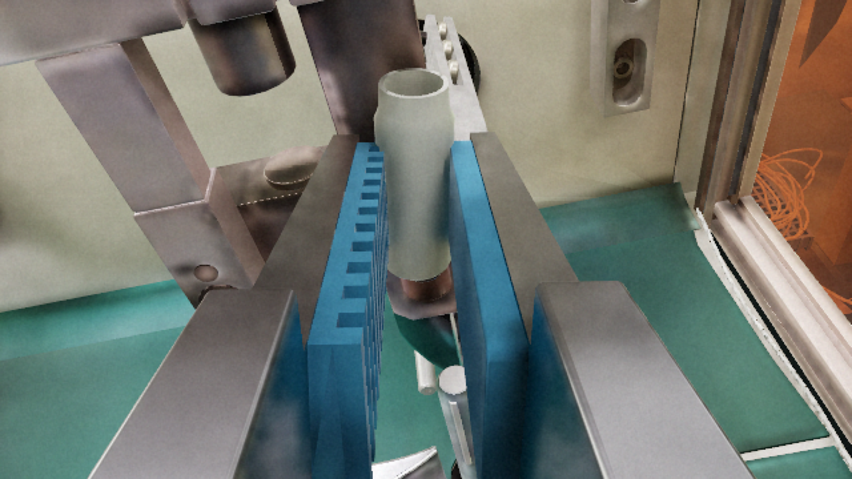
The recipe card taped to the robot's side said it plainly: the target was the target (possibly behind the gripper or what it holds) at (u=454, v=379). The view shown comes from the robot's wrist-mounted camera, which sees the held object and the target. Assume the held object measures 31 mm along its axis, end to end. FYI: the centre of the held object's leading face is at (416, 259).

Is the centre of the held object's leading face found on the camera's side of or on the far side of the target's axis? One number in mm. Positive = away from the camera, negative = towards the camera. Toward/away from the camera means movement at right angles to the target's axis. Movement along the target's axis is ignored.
7.1
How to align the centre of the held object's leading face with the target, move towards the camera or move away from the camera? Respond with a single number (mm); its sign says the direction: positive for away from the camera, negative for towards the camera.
-7.1
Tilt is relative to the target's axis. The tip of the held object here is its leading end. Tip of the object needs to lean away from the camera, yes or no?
Yes
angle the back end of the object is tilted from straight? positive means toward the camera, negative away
-3°
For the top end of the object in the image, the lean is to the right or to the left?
right
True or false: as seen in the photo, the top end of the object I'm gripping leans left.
False
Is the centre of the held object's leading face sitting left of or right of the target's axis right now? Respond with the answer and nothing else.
left
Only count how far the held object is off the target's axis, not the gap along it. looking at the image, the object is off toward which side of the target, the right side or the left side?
the left side
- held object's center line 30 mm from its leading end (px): (413, 86)
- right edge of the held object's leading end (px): (450, 255)
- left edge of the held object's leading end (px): (383, 262)
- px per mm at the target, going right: 5.5
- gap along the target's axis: 25.2 mm
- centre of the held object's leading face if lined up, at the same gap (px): (433, 288)
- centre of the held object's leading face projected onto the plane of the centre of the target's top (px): (440, 350)
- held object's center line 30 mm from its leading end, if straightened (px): (375, 98)
